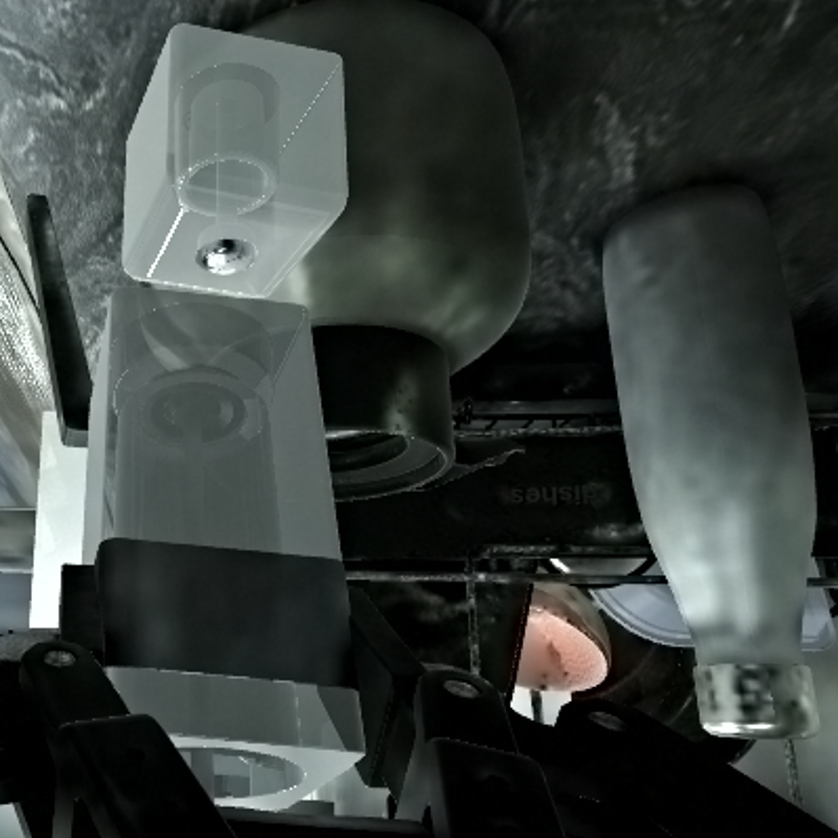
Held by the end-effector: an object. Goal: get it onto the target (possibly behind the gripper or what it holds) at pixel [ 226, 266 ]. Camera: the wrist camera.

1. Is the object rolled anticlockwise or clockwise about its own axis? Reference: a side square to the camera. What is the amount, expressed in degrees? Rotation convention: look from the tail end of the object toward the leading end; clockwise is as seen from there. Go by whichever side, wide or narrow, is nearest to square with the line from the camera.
clockwise, 14 deg
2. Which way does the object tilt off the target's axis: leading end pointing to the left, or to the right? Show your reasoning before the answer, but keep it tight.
Leading end at (190, 360)
50 mm back along its center line: (195, 528)
If it were straight, that would be at (187, 550)
The difference has a component of 8.4 px to the right
At about 4.36 px/mm, that's 8.4 / 4.36 = 1.9 mm
Its tail end leans asin(1.9 / 50) = 2° that way, so its leading end points to the left
Answer: left
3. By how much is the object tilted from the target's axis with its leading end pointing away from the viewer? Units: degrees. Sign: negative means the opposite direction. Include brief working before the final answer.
If it were straight, the object would be seen about 64° from end-on
It's seen about 48° from end-on
Its tail end leans 64 - 48 = 16° toward the viewer, so its leading end points away from the viewer
Answer: +16
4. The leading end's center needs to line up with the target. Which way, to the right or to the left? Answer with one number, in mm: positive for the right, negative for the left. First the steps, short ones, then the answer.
Leading end at (190, 360), target at (226, 266)
Gap along the axis ≈ 28.2 mm
Pushed straight on, it lands at (191, 263)
Its miss has a component of 34.7 px to the left
Scale that way ≈ 3.84 px/mm
Offset = 34.7 / 3.84 = 9.0 mm
Answer: +9.0
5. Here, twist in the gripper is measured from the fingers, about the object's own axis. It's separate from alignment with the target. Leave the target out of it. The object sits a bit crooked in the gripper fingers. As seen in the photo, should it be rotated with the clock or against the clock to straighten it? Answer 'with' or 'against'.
against
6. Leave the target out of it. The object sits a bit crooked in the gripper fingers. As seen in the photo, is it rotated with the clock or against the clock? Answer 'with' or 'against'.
with
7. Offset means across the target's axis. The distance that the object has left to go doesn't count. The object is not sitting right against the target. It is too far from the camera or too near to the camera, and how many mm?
Too near to the camera, by 2.3 mm.
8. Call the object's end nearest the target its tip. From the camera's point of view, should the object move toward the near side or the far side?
Toward the far side.
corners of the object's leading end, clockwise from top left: (112, 281), (312, 303), (254, 425), (88, 408)
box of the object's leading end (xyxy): [88, 281, 312, 425]
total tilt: 16 deg
